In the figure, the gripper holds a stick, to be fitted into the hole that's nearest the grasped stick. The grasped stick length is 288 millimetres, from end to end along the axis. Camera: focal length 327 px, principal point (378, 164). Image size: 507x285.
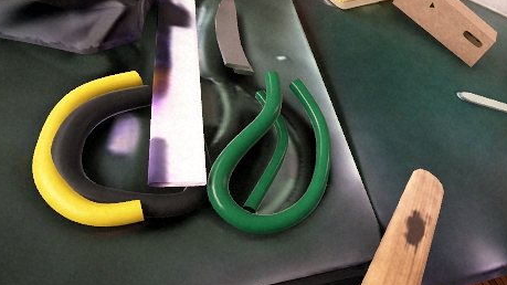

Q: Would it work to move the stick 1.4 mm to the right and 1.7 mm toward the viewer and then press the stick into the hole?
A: Not yet. That move goes the wrong way. Tilt the stick's back end 2° to the right and 4° toward the viewer, pivoting on its leading end. Shift the stick 1.4 mm to the right and 1.7 mm away from the viewer. Then slide it straight in.
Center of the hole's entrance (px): (472, 39)
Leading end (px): (431, 175)
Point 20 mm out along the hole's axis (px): (470, 45)
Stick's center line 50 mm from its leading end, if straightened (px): (411, 242)
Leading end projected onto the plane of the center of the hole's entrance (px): (471, 37)
